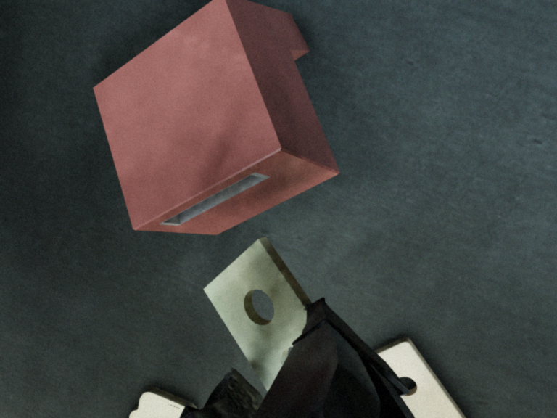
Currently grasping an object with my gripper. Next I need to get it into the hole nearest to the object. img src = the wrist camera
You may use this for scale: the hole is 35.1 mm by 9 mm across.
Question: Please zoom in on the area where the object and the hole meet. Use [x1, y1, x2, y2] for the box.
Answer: [70, 128, 360, 418]
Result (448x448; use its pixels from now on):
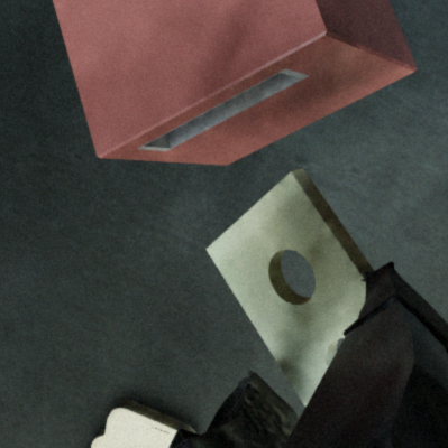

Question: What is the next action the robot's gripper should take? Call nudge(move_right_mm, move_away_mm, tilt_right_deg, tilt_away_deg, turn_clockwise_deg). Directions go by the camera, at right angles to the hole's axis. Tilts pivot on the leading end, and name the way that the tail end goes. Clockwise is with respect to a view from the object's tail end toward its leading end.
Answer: nudge(0.3, -2.3, -14, 0, 14)

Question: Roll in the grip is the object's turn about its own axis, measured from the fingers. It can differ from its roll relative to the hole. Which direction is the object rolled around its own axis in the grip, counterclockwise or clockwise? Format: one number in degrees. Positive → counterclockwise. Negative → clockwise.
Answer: 13.4

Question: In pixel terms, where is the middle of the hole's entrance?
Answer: (221, 113)

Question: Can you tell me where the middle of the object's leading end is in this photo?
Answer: (251, 209)

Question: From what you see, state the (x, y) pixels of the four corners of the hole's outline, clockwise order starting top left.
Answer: (143, 146), (279, 72), (302, 78), (170, 148)

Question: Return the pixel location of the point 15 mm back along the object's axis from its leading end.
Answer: (293, 272)

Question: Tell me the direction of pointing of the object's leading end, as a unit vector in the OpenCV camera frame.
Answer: [-0.56, -0.80, 0.22]

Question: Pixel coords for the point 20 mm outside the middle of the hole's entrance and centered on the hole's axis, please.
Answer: (251, 204)

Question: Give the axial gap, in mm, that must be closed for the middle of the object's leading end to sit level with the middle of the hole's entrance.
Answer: 20.5 mm

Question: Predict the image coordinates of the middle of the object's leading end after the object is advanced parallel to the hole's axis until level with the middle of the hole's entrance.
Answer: (221, 116)
